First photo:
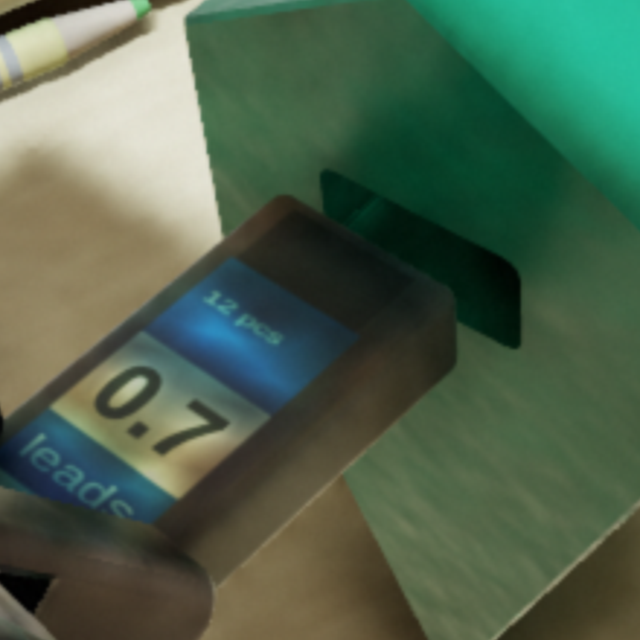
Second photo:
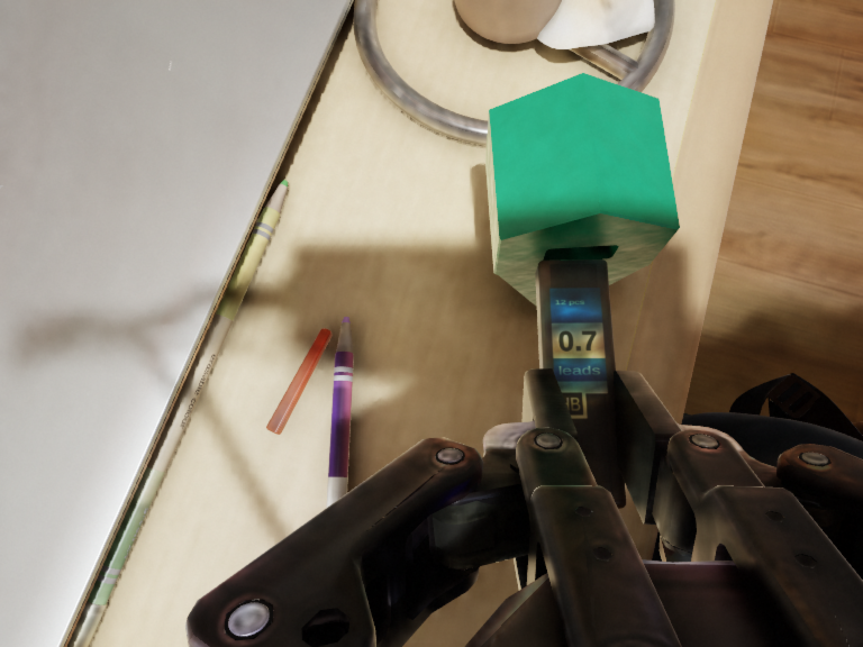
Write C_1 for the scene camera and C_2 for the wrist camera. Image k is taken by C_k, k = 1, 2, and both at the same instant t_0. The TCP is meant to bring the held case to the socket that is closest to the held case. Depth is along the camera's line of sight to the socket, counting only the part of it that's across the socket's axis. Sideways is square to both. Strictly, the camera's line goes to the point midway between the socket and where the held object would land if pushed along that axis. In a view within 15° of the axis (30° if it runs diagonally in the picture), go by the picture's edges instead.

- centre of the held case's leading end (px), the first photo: [373, 273]
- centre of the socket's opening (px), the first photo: [419, 259]
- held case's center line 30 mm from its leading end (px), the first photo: [102, 509]
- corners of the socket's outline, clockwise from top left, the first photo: [317, 163], [520, 266], [521, 355], [328, 252]
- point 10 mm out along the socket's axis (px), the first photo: [339, 336]
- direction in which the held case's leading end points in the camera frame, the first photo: [0.67, -0.60, 0.44]
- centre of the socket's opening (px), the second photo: [579, 253]
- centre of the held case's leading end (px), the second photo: [570, 264]
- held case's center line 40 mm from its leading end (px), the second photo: [579, 407]
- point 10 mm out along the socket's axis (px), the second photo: [583, 287]
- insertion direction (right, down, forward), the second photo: [-0.05, -0.96, 0.26]
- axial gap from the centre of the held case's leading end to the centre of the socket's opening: 2.5 mm
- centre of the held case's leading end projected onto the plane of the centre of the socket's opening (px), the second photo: [569, 256]
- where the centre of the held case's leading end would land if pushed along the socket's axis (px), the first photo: [392, 254]
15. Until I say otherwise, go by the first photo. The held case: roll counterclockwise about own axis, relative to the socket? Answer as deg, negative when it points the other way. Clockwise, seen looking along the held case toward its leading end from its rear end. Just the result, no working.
0
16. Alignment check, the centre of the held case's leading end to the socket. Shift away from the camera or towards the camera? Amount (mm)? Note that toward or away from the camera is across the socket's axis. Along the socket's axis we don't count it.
towards, 2.4 mm
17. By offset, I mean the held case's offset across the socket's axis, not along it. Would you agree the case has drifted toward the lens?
No
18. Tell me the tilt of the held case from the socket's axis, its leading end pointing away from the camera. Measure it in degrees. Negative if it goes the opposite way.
-1
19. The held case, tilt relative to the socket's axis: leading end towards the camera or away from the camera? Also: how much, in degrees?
towards, 1°
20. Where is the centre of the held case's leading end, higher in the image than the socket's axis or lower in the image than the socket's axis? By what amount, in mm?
higher, 1.7 mm
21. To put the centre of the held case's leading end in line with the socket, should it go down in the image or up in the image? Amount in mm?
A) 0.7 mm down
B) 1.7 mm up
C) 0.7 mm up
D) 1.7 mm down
D
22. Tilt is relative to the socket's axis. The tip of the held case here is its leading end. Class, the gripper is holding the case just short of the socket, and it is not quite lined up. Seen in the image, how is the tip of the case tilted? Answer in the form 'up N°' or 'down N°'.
down 3°
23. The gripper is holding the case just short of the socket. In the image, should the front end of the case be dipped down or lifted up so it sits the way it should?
up
